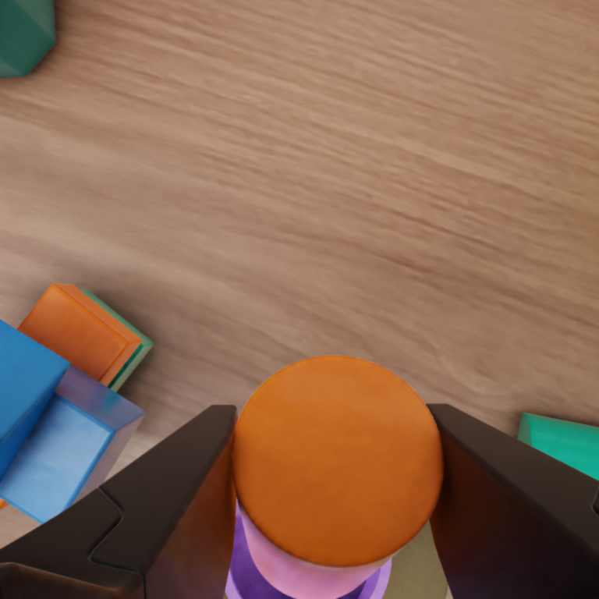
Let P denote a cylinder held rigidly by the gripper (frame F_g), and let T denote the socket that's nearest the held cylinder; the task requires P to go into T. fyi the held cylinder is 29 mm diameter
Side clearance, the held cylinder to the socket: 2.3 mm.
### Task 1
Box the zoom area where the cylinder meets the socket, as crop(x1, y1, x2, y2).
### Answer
crop(160, 319, 440, 599)
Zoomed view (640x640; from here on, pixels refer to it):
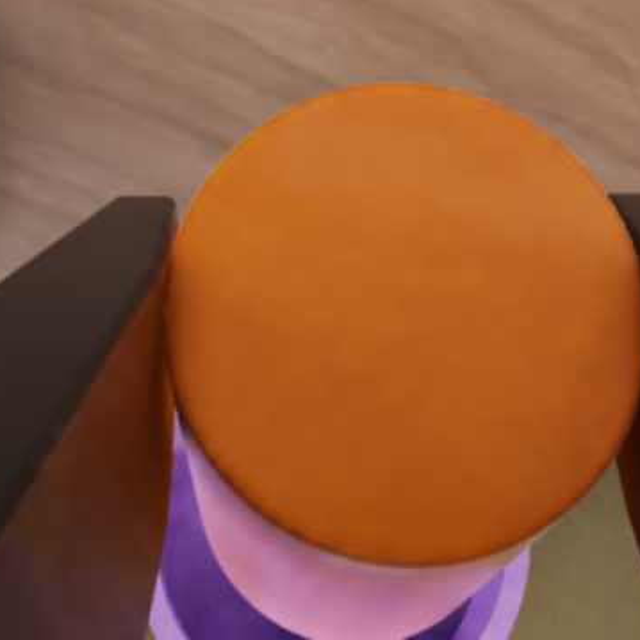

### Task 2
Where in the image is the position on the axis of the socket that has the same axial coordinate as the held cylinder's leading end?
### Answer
(337, 527)

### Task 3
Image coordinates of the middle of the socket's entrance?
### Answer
(333, 529)

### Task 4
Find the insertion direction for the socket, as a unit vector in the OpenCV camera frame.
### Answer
[-0.07, 0.36, 0.93]

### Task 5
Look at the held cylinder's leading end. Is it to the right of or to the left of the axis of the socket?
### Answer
right

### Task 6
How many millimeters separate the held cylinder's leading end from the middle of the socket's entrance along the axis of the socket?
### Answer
Hard to tell when looking along the axis: about 0 to 15 mm. A look from the side would settle it.

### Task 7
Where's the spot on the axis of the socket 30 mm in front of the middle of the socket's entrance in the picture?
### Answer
(363, 520)

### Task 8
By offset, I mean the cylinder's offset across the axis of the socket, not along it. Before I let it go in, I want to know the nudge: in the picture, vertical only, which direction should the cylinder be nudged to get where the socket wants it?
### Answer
Down

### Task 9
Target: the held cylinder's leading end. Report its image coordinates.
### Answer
(354, 476)

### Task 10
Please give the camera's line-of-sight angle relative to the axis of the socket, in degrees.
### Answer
4.7

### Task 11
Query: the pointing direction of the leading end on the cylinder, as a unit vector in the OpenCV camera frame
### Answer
[-0.03, 0.46, 0.89]

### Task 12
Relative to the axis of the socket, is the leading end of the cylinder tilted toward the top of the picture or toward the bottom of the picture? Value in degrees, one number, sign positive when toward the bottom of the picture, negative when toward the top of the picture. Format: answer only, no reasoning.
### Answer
6.3

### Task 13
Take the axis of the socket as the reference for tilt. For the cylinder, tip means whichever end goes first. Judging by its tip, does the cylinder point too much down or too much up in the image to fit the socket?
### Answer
down

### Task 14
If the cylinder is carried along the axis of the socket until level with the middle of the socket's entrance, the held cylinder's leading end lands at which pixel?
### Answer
(348, 479)

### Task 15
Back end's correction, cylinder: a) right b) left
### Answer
a
